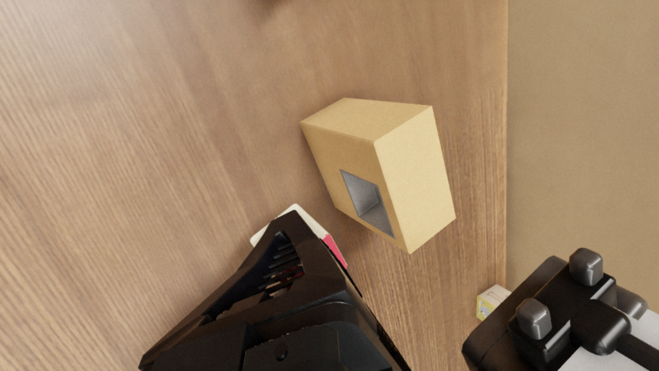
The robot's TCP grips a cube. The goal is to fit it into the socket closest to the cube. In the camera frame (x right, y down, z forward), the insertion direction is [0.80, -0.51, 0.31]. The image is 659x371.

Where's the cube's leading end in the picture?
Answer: (322, 234)
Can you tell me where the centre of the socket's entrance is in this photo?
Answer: (366, 203)
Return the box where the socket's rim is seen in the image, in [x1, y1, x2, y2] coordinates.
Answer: [341, 171, 393, 236]
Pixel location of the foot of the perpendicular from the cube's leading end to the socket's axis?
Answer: (321, 233)
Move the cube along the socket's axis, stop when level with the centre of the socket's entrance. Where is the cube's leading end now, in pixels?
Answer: (366, 203)
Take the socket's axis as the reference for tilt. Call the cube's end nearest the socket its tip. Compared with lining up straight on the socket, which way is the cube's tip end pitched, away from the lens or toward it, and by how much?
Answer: Toward the lens, 5°
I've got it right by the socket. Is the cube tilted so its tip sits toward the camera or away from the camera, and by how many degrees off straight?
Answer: Tip toward the camera, 5°
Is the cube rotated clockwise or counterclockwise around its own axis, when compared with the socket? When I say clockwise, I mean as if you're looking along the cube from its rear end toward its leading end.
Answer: Clockwise
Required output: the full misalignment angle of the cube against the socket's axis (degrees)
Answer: 7
